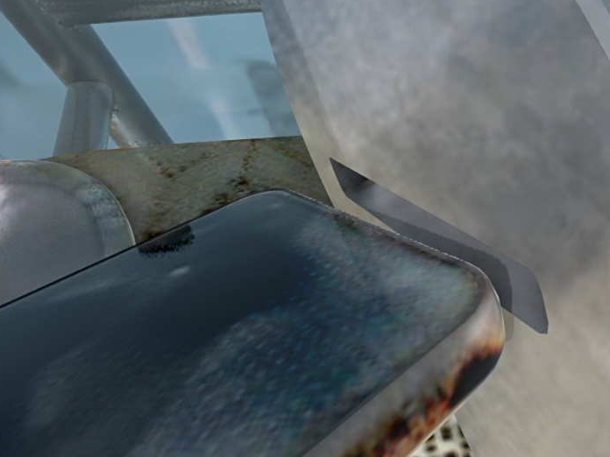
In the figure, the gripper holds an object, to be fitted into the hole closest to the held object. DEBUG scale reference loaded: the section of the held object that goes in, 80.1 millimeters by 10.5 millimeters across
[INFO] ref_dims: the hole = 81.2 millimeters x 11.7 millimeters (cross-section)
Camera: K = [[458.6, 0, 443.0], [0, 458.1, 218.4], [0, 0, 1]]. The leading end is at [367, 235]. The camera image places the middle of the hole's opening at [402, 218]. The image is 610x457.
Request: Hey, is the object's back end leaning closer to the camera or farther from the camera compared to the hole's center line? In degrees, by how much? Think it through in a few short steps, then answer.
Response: Leading end at [367, 235]
50 mm back along its center line: [64, 412]
If it were straight, that would be at [76, 388]
The difference has a component of 30.5 px closer to the camera
At about 3.38 px/mm, that's 30.5 / 3.38 = 9.0 mm
Its back end leans asin(9.0 / 50) = 10° that way, so its leading end points farther from the camera
Answer: Closer, 10°
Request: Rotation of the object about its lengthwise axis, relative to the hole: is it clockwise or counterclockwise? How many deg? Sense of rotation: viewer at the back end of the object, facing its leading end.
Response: Clockwise, 1°
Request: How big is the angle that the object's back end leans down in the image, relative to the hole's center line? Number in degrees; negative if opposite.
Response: 2
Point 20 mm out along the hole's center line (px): [308, 267]
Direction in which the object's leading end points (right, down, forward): [0.72, -0.46, 0.52]
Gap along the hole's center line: 7.8 mm
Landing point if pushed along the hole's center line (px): [401, 216]
